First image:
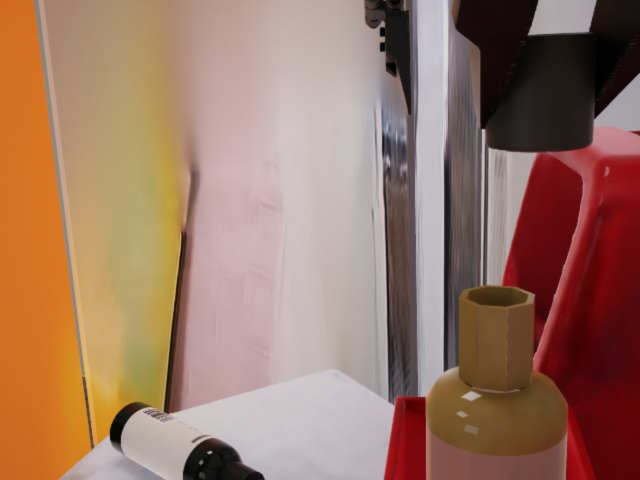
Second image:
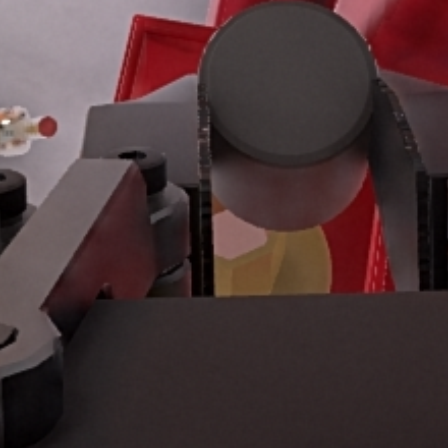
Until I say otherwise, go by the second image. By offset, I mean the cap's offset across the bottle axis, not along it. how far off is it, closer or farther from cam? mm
closer, 4.3 mm
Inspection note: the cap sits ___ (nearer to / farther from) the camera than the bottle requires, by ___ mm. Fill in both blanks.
Nearer to, 4.3 mm
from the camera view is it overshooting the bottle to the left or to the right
to the right
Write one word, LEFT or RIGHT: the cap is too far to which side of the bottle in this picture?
RIGHT
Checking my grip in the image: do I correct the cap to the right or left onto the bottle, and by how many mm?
Left, 7.5 mm
